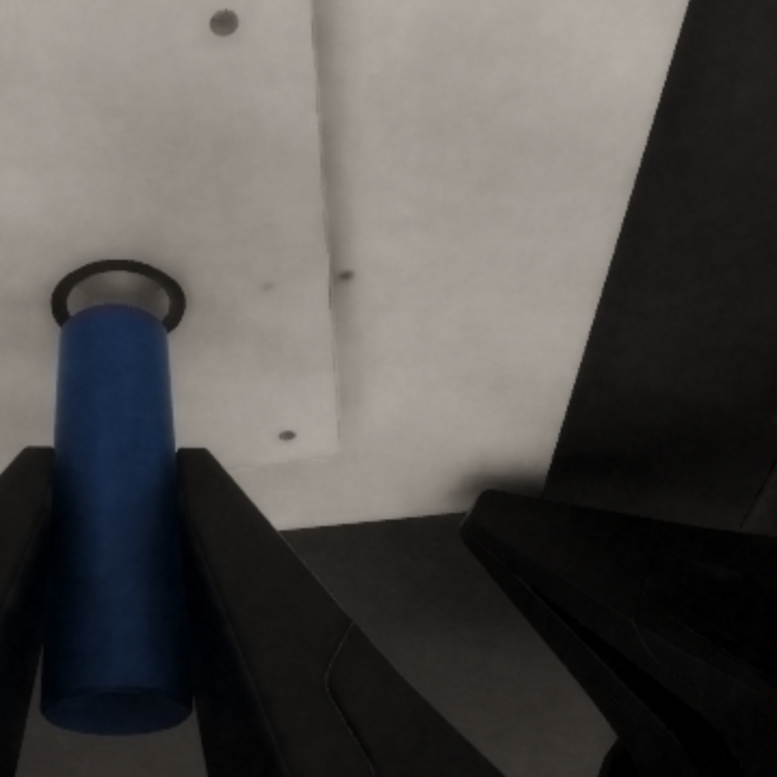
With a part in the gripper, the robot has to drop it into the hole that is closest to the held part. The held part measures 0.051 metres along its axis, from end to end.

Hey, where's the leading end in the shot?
[113, 337]

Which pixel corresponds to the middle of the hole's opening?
[118, 306]

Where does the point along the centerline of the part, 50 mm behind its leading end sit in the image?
[112, 708]

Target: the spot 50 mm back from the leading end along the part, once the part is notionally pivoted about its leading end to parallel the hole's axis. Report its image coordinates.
[107, 709]

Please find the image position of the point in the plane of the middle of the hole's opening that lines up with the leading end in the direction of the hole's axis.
[114, 283]

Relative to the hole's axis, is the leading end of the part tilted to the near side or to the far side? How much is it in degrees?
0°

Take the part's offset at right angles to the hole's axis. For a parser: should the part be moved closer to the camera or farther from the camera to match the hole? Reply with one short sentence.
It should be moved farther from the camera.

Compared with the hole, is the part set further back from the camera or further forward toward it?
Further forward

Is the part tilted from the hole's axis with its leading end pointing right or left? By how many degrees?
left, 1°

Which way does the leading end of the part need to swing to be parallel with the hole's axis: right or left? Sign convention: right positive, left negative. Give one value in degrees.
1

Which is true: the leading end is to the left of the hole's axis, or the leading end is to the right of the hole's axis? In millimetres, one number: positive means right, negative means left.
-1
